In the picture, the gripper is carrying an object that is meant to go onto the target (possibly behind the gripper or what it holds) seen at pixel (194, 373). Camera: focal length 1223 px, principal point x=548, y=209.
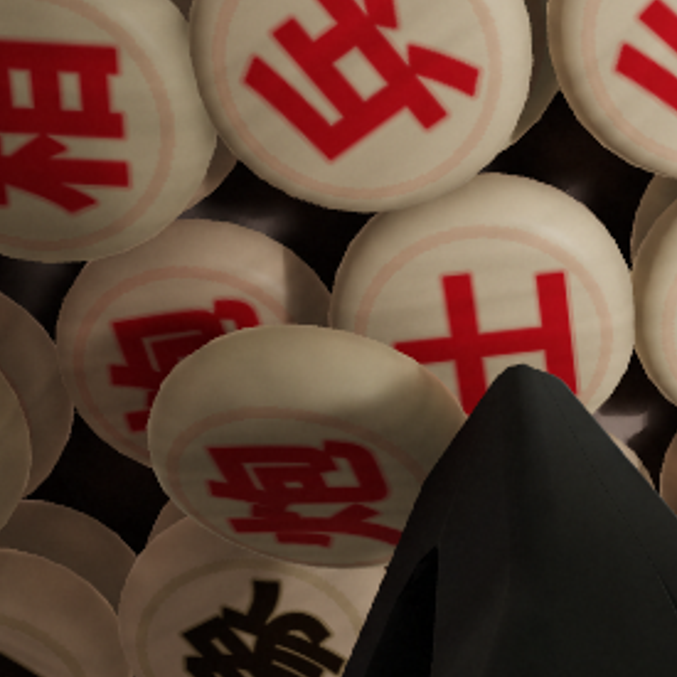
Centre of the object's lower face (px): x=326, y=413
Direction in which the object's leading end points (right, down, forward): [0.09, -0.68, 0.73]
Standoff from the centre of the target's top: 11 mm
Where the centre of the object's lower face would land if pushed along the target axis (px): x=340, y=347
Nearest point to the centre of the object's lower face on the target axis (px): x=166, y=442
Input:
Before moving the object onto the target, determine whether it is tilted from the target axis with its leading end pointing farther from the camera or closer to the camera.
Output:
Closer
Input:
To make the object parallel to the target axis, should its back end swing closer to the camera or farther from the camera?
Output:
Closer
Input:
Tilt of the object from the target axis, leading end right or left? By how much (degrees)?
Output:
Right, 1 degree
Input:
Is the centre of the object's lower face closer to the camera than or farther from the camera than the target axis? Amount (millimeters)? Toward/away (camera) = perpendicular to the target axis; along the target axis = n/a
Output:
Closer, 7 mm
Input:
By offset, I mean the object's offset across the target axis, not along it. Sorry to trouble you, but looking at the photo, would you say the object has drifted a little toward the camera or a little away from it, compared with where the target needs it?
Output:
toward
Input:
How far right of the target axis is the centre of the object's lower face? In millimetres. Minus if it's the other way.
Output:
+12
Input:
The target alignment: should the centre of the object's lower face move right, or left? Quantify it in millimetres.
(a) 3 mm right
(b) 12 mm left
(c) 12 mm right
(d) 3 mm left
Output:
b
